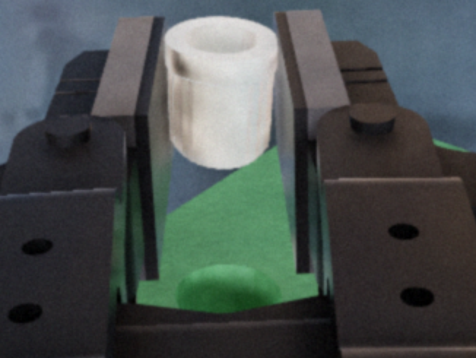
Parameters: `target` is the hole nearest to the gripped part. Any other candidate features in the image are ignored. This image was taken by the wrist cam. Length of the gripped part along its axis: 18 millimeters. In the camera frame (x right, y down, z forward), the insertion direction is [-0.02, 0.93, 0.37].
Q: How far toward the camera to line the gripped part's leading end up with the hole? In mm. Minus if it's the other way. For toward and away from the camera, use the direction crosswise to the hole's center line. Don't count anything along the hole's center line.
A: 2.4
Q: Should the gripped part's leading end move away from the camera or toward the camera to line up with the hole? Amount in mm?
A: Toward, 2.4 mm
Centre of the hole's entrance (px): [228, 295]
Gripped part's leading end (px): [219, 149]
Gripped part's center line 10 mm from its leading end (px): [221, 88]
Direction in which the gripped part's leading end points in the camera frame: [-0.03, 0.93, 0.38]
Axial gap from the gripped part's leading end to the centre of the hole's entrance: 23.8 mm
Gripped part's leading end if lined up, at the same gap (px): [231, 158]
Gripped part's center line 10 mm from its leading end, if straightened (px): [220, 87]
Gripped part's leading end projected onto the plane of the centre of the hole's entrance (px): [217, 285]
